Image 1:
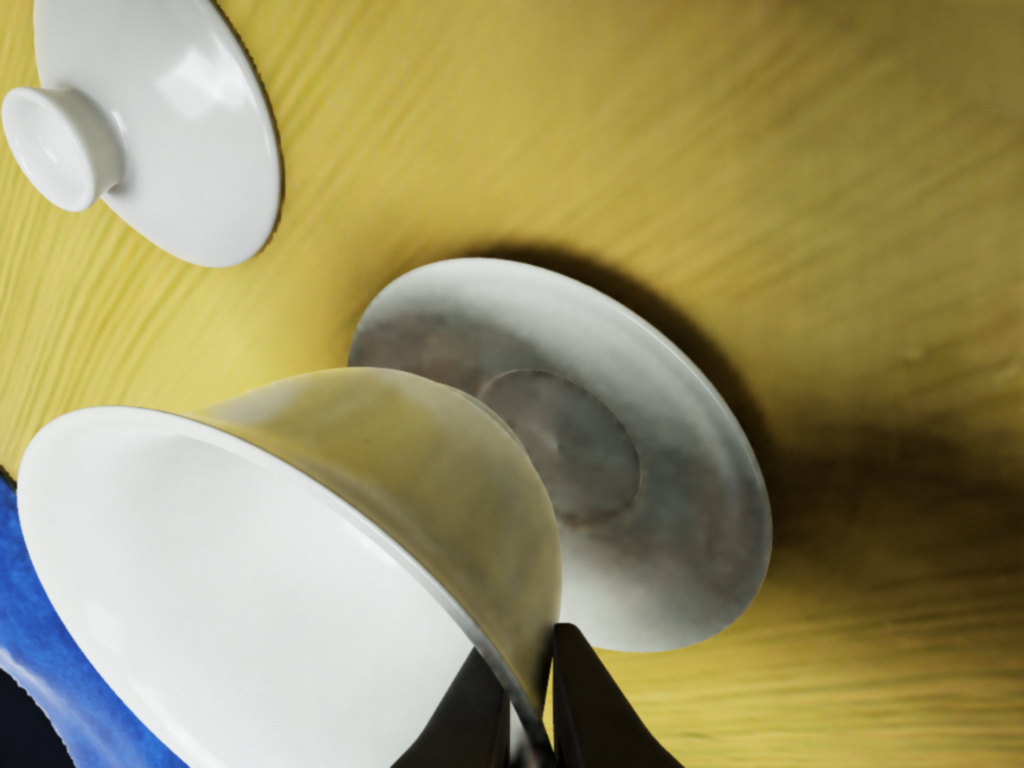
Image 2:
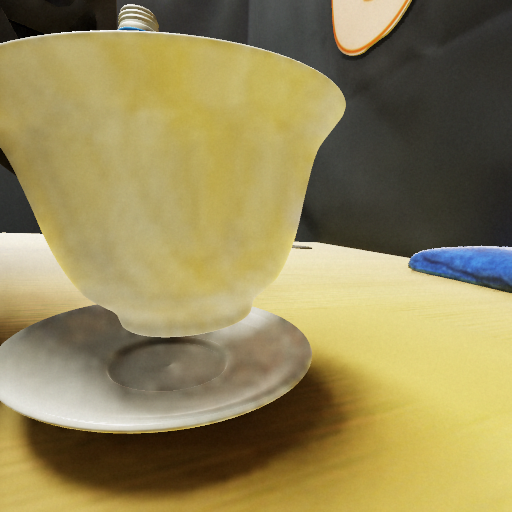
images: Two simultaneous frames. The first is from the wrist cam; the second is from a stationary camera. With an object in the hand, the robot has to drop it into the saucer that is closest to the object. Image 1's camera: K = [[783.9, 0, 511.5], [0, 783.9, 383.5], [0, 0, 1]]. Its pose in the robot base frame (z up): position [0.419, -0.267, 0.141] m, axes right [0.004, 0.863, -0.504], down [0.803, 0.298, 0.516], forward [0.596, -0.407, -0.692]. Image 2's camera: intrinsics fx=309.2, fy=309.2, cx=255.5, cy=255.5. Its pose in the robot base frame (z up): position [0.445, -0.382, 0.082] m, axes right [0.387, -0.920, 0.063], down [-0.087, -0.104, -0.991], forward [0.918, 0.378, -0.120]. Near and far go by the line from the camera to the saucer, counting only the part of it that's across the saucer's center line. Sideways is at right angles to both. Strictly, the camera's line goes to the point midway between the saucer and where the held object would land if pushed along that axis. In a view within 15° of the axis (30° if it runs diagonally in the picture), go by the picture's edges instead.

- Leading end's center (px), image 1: (448, 464)
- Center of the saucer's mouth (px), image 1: (529, 478)
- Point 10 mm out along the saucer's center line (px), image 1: (503, 510)
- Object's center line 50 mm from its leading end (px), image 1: (271, 673)
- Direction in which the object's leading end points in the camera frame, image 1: [0.42, -0.50, 0.76]
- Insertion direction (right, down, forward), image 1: [0.50, -0.52, 0.69]
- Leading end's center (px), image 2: (188, 312)
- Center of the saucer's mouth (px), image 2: (171, 333)
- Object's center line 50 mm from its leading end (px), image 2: (175, 133)
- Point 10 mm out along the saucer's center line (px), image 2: (172, 304)
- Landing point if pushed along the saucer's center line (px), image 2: (187, 348)
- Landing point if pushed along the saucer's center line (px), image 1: (479, 431)
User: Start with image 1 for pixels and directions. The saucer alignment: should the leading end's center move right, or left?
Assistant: Right
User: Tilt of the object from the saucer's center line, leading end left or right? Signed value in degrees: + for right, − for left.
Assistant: -2.8
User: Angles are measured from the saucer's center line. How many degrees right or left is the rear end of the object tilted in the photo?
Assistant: 2.8° right.
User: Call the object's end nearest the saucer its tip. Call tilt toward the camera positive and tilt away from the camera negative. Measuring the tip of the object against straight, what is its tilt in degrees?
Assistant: -5.4°
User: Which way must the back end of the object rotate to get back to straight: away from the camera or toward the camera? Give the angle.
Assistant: Away from the camera, 5.4°
